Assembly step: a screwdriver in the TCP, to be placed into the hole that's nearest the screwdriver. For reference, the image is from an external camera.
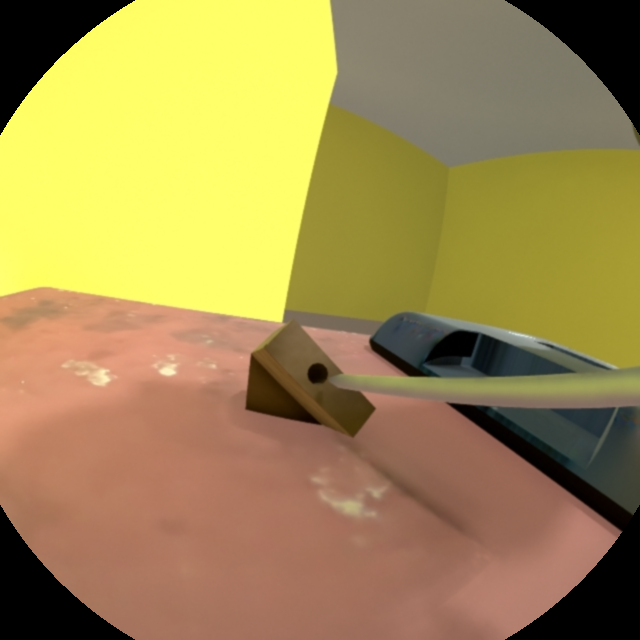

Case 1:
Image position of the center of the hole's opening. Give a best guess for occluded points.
[317, 373]
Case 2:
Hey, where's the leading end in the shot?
[330, 379]
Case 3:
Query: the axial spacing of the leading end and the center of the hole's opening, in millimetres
5.1 mm
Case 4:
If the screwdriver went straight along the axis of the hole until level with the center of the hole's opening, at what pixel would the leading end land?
[324, 379]
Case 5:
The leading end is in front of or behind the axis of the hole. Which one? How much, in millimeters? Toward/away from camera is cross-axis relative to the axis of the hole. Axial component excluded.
Behind, 2.4 mm
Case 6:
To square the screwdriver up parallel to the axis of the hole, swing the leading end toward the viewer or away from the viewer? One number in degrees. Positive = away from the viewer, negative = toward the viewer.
0
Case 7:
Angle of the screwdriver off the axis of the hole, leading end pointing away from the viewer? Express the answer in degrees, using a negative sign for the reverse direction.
0
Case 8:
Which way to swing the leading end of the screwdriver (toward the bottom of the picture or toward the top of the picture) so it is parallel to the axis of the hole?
Down
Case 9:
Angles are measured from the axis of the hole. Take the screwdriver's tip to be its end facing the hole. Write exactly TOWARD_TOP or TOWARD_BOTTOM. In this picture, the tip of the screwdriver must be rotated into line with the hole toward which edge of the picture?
TOWARD_BOTTOM
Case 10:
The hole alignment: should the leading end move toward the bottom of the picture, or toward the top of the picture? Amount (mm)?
Up, 1.8 mm
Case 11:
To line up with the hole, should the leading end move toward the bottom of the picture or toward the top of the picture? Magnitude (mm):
Up, 1.8 mm
